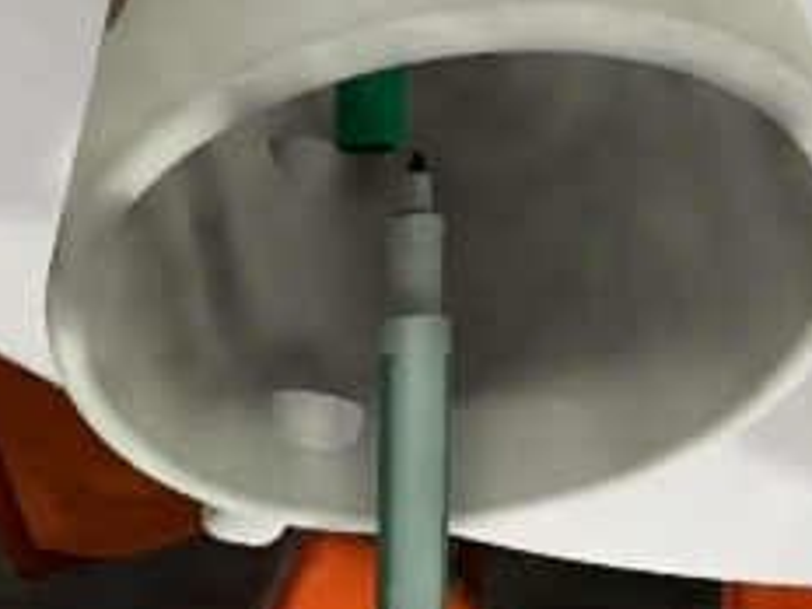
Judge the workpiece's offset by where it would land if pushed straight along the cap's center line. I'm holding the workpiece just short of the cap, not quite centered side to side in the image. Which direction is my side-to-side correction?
Leftward.
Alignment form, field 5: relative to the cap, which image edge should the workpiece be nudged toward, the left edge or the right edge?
Left edge
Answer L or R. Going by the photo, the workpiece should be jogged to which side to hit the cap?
L
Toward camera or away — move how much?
9 mm away from the camera.
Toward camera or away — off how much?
9 mm toward the camera.
